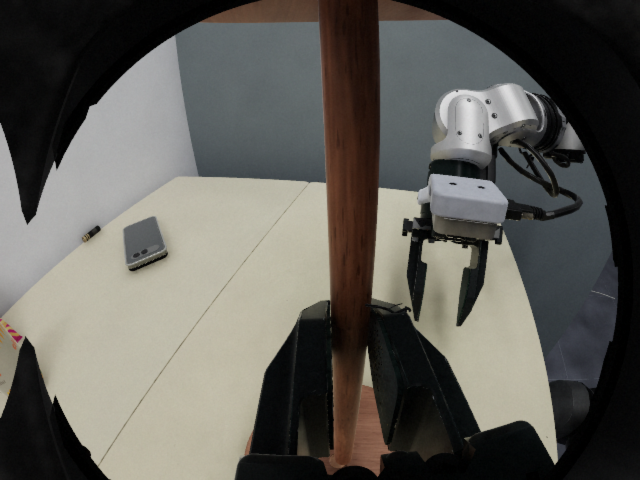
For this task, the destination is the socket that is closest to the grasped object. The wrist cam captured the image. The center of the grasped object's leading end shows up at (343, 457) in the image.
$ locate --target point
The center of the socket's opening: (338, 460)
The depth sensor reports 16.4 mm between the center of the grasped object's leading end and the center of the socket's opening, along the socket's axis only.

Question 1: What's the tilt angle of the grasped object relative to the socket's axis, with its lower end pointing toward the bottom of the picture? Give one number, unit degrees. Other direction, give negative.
3

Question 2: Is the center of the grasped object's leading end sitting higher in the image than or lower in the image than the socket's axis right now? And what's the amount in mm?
1.9 mm lower

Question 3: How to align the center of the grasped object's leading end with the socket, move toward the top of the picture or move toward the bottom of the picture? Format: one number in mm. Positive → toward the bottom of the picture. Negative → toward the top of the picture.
-1.9

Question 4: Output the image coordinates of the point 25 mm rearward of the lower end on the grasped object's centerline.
(343, 447)

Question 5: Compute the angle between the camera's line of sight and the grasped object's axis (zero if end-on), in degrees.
16

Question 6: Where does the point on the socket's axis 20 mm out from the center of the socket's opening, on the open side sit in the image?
(338, 454)

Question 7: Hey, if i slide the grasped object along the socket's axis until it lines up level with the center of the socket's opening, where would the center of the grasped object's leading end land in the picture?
(342, 462)

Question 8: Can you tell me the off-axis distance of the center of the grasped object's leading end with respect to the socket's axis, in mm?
3.9
